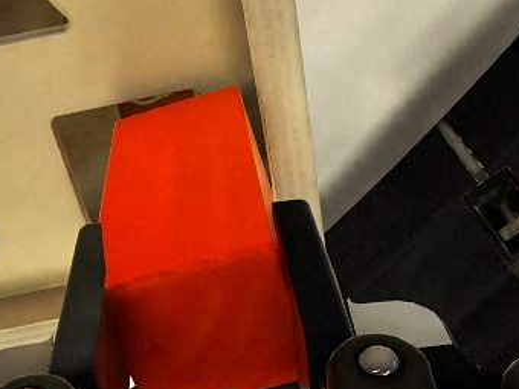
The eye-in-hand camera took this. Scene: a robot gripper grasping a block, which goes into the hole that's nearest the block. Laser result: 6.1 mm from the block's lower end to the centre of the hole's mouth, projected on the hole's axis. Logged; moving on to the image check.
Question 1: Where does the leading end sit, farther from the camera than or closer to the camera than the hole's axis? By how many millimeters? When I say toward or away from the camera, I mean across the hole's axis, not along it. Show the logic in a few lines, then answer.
Leading end at [195, 155], hole at [140, 165]
Gap along the axis ≈ 6.1 mm
Pushed straight in, it lands at [193, 142]
Its miss has a component of 21.1 px closer to the camera
Scale that way ≈ 3.55 px/mm
Offset = 21.1 / 3.55 = 5.9 mm
So: 5.9 mm closer

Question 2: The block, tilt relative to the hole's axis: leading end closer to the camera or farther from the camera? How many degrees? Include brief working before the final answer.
If it were straight, the block would be seen about 32° from end-on
It's seen about 28° from end-on
Its tail end leans 32 - 28 = 4° closer to the camera, so its leading end points farther from the camera
So: 4° farther

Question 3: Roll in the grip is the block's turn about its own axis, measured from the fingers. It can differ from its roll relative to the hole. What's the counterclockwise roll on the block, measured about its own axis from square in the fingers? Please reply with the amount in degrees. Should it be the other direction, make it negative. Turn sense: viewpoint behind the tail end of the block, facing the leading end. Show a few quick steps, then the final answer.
Across its leading end, its midline runs from [136, 173] to [254, 137]
Square in the fingers, that would run from [133, 163] to [256, 147]
So it's rolled about 11° counterclockwise
So: +11

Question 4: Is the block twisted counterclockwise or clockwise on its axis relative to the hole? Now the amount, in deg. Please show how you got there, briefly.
Across its leading end, its midline runs from [136, 173] to [254, 137]
Matched to the hole, that would run from [134, 167] to [256, 143]
So it's rolled about 7° counterclockwise
So: 7° counterclockwise

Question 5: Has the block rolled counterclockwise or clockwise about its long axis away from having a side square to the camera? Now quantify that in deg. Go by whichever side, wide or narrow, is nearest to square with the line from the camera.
14° counterclockwise

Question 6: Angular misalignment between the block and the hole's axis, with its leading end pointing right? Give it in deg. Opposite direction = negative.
+1
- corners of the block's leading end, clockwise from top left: [113, 120], [236, 81], [271, 188], [157, 222]
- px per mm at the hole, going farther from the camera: 3.5
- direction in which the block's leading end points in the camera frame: [-0.05, -0.49, 0.87]
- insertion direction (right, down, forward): [-0.08, -0.54, 0.84]
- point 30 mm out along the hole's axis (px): [140, 244]
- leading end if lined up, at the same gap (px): [140, 179]
